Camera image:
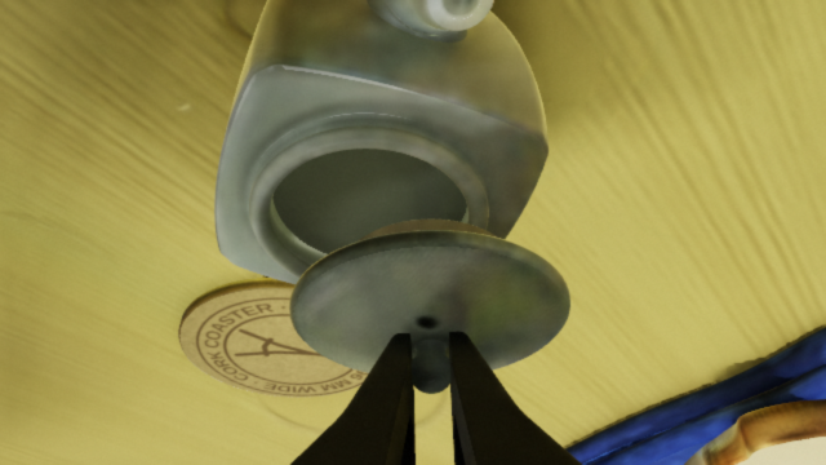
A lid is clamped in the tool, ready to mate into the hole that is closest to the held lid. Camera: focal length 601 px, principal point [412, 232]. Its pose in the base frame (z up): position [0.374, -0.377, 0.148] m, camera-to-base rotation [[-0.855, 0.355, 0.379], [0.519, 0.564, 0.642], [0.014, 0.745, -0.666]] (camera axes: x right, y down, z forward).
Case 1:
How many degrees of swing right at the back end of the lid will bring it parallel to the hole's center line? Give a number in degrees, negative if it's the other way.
0

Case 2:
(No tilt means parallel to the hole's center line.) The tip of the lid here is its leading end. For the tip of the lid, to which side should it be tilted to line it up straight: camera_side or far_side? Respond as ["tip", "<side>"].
["tip", "far_side"]

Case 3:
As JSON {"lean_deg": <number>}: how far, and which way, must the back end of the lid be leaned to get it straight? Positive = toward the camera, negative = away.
{"lean_deg": 5}

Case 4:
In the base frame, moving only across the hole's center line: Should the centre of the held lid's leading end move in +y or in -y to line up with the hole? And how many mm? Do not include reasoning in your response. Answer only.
15.0 mm -y

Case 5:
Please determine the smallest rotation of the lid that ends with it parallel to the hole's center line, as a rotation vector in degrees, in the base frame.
[4, -3, 0]

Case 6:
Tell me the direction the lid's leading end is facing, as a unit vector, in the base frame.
[-0.05, -0.07, -1.00]

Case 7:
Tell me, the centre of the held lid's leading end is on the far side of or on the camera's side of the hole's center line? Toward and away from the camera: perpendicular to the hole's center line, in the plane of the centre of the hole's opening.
far side

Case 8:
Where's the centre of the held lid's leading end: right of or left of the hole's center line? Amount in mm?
11.9 mm right

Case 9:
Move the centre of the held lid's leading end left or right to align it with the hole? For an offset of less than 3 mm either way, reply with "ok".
left
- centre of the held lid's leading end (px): [428, 270]
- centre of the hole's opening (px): [370, 228]
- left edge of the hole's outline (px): [267, 228]
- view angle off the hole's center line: 48°
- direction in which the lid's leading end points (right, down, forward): [-0.01, -0.80, 0.60]
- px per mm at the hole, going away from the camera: 3.3
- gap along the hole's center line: 2.8 mm
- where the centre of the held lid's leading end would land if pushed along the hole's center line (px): [427, 260]
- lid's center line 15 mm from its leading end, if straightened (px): [430, 331]
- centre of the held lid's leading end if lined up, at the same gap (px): [369, 238]
